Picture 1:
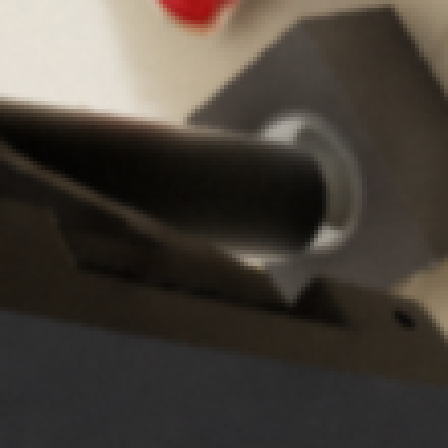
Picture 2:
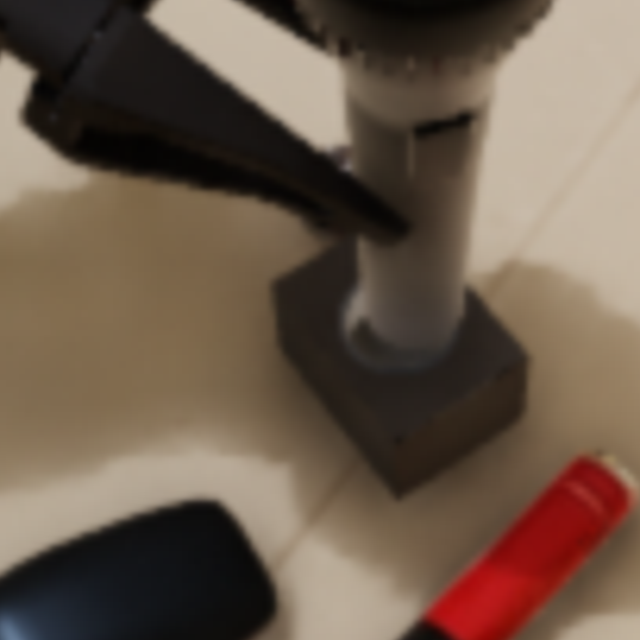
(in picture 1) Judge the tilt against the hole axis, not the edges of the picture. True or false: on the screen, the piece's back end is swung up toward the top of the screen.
True
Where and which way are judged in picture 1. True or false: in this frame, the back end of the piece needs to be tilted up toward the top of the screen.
False
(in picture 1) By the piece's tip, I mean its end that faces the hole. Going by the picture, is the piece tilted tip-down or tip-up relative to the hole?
tip-down
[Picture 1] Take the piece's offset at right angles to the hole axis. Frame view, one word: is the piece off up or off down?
down
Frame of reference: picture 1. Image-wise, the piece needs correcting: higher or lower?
Higher
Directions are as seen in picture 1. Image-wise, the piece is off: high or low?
Low
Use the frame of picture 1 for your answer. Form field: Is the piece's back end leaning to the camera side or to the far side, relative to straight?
The back end leans 6° to the camera side.
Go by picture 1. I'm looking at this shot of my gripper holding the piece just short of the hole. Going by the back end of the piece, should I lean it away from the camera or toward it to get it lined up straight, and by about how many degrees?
Away from the camera, 6°
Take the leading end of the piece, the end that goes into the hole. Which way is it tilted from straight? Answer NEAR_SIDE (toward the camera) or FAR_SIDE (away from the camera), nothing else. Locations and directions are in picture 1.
FAR_SIDE
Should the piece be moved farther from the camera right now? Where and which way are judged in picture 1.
No
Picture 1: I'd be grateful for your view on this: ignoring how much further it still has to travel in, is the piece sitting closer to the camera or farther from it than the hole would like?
farther
